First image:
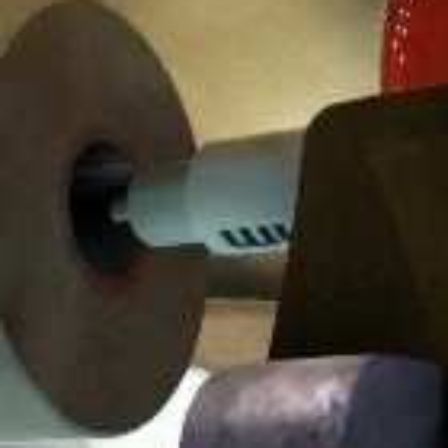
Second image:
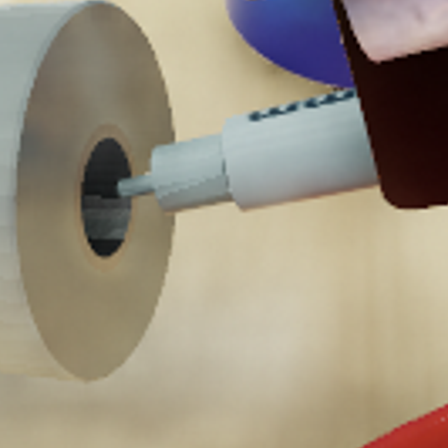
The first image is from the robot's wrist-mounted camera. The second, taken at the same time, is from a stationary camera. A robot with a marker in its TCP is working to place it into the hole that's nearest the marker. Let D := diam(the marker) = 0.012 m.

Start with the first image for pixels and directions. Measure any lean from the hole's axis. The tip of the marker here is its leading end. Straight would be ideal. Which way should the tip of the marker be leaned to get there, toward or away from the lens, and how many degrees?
Toward the lens, 13.2°

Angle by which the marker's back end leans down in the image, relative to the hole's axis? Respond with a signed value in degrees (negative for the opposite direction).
0.4

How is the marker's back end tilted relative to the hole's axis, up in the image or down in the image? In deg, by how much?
0.4° down
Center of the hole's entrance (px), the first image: [107, 209]
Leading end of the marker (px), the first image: [111, 210]
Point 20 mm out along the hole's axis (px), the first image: [264, 187]
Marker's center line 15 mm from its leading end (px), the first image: [212, 198]
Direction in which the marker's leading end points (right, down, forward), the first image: [-0.75, 0.20, 0.63]
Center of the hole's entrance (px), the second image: [107, 198]
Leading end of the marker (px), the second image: [116, 190]
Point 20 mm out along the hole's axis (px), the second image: [251, 203]
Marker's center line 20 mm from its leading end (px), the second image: [263, 159]
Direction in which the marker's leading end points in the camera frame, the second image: [-0.90, 0.10, 0.41]
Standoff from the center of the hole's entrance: 1.2 mm
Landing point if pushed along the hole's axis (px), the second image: [108, 190]
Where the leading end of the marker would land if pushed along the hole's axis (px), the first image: [102, 212]
